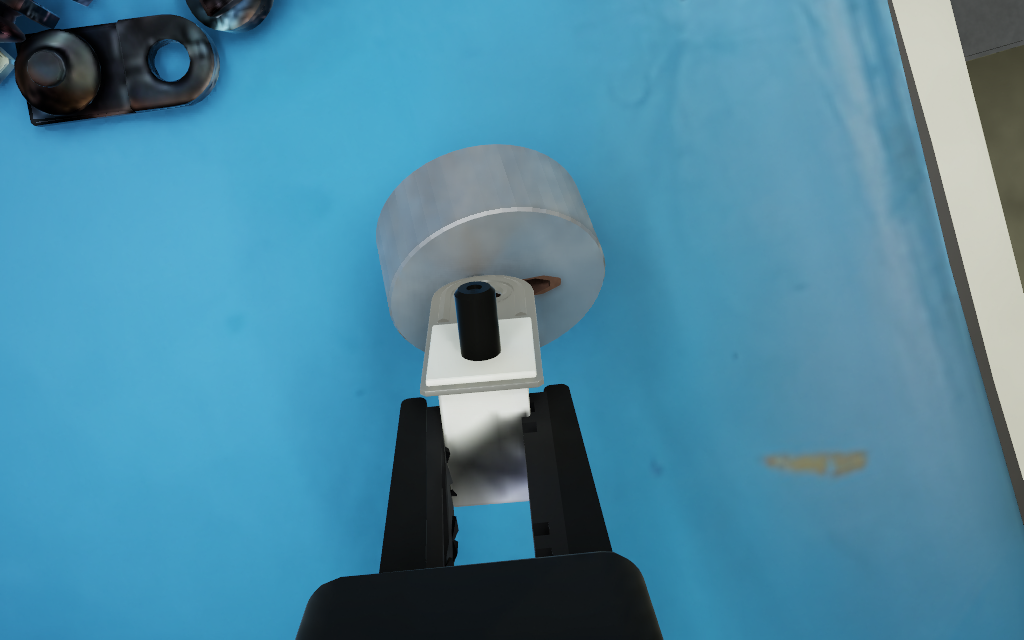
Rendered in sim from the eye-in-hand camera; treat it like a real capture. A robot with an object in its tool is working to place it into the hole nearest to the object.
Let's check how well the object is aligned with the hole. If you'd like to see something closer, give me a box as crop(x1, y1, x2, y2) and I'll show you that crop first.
crop(310, 180, 700, 570)
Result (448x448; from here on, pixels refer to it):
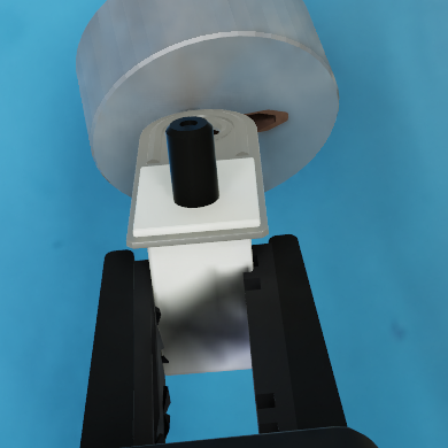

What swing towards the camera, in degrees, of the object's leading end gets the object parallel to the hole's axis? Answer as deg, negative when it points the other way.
+27

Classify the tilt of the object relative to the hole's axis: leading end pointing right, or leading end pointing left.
right

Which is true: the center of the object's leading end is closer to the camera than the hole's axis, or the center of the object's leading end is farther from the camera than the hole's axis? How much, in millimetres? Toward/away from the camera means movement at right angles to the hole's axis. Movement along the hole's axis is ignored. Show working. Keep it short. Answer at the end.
Leading end at (198, 112), hole at (217, 129)
Gap along the axis ≈ 0.6 mm
Pushed straight in, it lands at (197, 109)
Its miss has a component of 24.7 px closer to the camera
Scale that way ≈ 4.32 px/mm
Offset = 24.7 / 4.32 = 5.7 mm
Answer: closer, 5.7 mm

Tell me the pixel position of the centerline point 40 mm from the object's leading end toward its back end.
(196, 237)

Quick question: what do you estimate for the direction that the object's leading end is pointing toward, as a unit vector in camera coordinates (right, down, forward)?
[-0.02, -0.41, 0.91]
